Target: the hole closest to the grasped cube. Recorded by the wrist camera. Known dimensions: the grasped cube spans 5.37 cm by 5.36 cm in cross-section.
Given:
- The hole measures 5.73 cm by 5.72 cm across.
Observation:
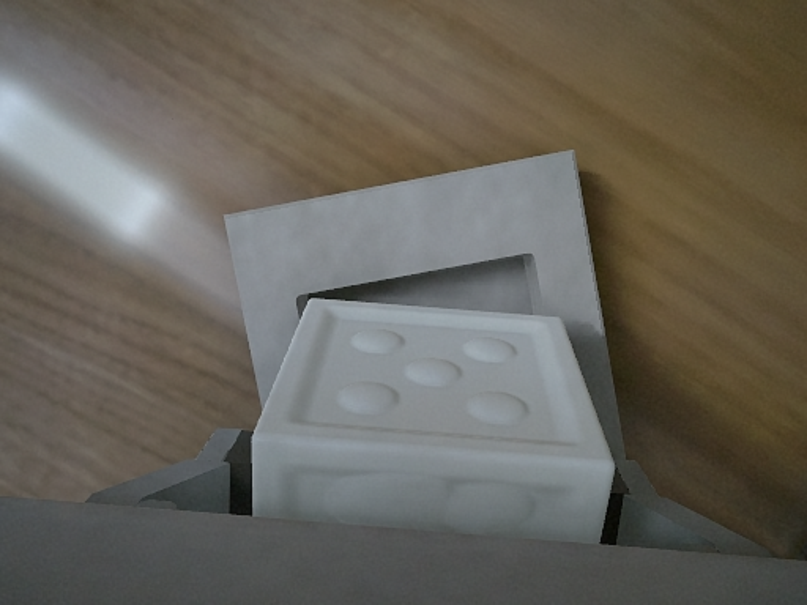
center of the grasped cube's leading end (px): [425, 415]
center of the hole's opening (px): [435, 392]
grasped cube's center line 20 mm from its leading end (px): [423, 468]
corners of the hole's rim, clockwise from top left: [294, 295], [533, 252], [574, 488], [339, 529]
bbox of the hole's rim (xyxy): [294, 252, 574, 529]
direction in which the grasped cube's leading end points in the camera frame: [0.04, -0.39, 0.92]
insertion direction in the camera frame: [0.02, -0.07, 1.00]
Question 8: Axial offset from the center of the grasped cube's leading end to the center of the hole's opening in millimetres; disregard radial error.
Unclear from nearly end-on: about 2 to 21 mm. A look from the side would help.
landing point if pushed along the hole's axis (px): [425, 405]
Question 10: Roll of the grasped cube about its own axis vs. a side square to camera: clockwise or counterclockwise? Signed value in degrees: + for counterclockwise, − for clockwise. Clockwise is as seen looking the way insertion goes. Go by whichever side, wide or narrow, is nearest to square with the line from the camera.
-2.8
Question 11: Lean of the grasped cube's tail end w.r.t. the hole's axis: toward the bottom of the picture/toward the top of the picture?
down
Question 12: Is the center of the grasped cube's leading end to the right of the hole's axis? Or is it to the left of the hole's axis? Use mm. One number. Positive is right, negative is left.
-2
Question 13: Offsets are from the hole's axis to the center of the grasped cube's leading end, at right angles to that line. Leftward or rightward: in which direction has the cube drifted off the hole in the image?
Leftward
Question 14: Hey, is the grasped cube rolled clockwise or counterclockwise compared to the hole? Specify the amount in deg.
14.8 degrees clockwise
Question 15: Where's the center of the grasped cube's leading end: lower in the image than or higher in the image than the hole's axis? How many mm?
3 mm lower
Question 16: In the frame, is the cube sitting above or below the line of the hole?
Below
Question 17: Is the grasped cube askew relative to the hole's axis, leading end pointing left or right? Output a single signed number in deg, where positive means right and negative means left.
1.5
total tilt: 19.2 degrees
